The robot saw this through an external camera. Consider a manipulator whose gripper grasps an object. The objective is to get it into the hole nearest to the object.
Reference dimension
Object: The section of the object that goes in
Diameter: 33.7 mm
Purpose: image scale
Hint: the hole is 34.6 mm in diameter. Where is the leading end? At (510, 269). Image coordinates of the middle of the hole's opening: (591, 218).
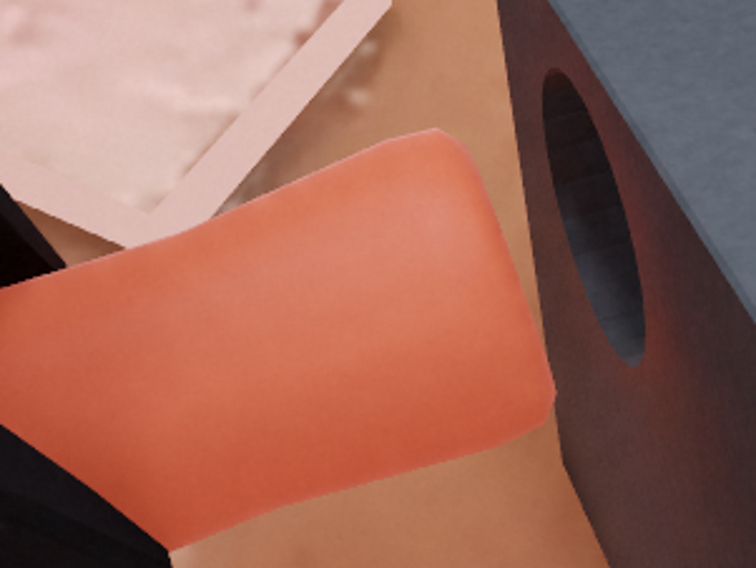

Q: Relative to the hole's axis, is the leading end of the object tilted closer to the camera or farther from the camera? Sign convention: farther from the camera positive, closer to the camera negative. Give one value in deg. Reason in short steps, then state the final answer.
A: If it were straight, the object would be seen about 82° from end-on
It's seen about 88° from end-on
Its tail end leans 88 - 82 = 6° farther from the camera, so its leading end points closer to the camera
Answer: -6

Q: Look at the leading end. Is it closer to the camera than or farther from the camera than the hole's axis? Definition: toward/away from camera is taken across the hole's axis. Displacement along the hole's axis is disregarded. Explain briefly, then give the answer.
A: Leading end at (510, 269), hole at (591, 218)
Gap along the axis ≈ 11.8 mm
Pushed straight in, it lands at (616, 239)
Its miss has a component of 18.9 px closer to the camera
Scale that way ≈ 1.89 px/mm
Offset = 18.9 / 1.89 = 10.0 mm
Answer: Closer

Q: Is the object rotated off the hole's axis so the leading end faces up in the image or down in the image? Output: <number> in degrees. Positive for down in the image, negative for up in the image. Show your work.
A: Leading end at (510, 269)
30 mm back along its center line: (234, 369)
If it were straight, that would be at (225, 350)
The difference has a component of 21.0 px down in the image
At about 9.84 px/mm, that's 21.0 / 9.84 = 2.1 mm
Its tail end leans asin(2.1 / 30) = 4° that way, so its leading end points up in the image
Answer: -4

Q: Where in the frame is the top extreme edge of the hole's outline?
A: (548, 68)

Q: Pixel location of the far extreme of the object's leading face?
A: (504, 268)

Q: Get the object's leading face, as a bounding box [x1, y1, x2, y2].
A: [459, 128, 562, 409]

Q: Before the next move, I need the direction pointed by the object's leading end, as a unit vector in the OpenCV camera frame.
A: [0.93, -0.34, 0.12]

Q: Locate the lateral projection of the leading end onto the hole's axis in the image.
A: (490, 246)
